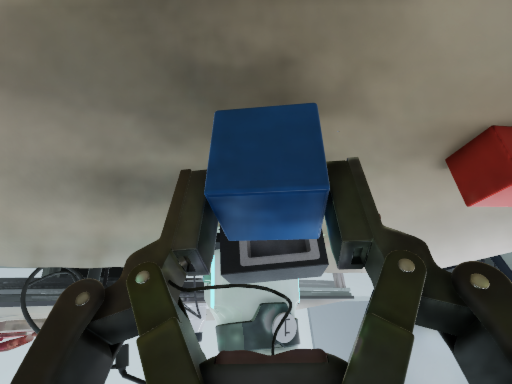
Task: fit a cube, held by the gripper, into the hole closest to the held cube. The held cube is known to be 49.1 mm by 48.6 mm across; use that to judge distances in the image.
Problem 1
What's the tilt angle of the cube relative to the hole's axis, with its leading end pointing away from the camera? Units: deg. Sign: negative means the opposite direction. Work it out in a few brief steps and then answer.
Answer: Leading end at [272, 201]
30 mm back along its center line: [268, 170]
If it were straight, that would be at [269, 175]
The difference has a component of 5.1 px away from the camera
At about 1.79 px/mm, that's 5.1 / 1.79 = 2.8 mm
Its back end leans asin(2.8 / 30) = 5° that way, so its leading end points toward the camera
Final answer: -5
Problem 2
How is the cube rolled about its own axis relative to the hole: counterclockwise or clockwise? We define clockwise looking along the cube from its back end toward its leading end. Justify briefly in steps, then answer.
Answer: Across its leading end, its midline runs from [230, 203] to [315, 199]
Matched to the hole, that would run from [230, 206] to [314, 196]
So it's rolled about 5° clockwise
Final answer: clockwise
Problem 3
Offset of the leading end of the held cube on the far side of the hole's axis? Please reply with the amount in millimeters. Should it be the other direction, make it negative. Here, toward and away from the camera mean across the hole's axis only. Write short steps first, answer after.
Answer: Leading end at [272, 201], hole at [275, 225]
Gap along the axis ≈ 75.3 mm
Pushed straight in, it lands at [276, 239]
Its miss has a component of 14.5 px toward the camera
Scale that way ≈ 1.16 px/mm
Offset = 14.5 / 1.16 = 12.5 mm
Final answer: -12.5
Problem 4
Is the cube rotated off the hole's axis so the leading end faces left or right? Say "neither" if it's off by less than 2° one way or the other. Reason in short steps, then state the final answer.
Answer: Leading end at [272, 201]
30 mm back along its center line: [268, 170]
If it were straight, that would be at [269, 175]
The difference has a component of 0.8 px left
At about 2.08 px/mm, that's 0.8 / 2.08 = 0.4 mm
Its back end leans asin(0.4 / 30) = 1° that way, so its leading end points right
Final answer: neither
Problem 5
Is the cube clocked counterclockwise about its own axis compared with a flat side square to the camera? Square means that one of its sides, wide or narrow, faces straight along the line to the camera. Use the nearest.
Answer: no
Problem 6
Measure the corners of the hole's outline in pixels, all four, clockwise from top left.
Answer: [244, 201], [301, 195], [311, 251], [247, 258]
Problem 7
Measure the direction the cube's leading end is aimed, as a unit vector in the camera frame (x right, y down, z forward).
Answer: [0.11, 0.53, 0.84]
